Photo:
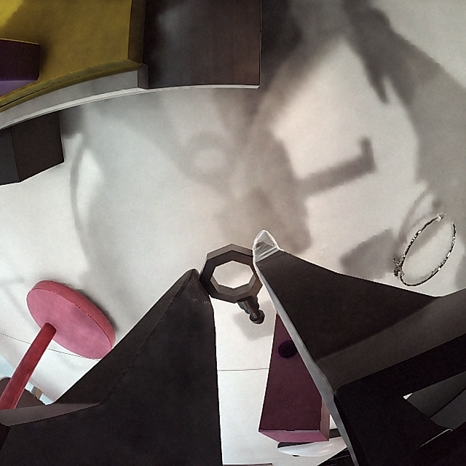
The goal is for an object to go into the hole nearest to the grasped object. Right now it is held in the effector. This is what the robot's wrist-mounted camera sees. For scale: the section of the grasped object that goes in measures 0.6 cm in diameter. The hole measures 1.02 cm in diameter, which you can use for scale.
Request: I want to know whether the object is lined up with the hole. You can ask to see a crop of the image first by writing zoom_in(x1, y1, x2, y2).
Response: zoom_in(200, 240, 350, 390)
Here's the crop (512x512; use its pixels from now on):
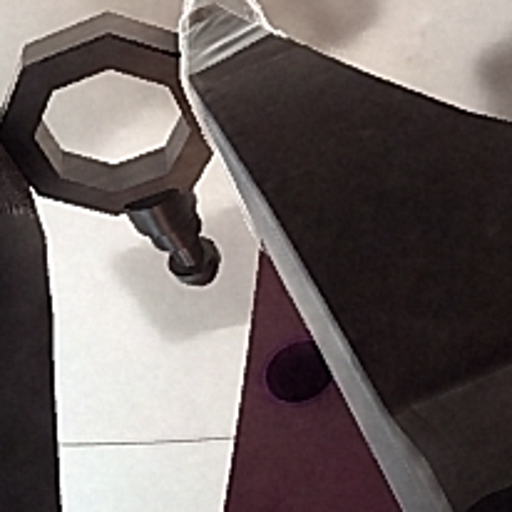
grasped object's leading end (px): x=204, y=277
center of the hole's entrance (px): x=300, y=370
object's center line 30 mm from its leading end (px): x=94, y=90
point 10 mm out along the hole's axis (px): x=279, y=334
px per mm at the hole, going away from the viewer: 5.6
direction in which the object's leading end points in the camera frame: [0.41, 0.81, 0.42]
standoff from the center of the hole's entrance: 27.5 mm
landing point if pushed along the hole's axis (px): x=274, y=387

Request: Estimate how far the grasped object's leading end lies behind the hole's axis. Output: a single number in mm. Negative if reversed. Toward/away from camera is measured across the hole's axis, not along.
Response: -0.2

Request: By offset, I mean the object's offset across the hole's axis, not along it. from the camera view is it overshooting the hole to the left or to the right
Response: to the left

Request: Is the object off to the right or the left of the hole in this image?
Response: The left
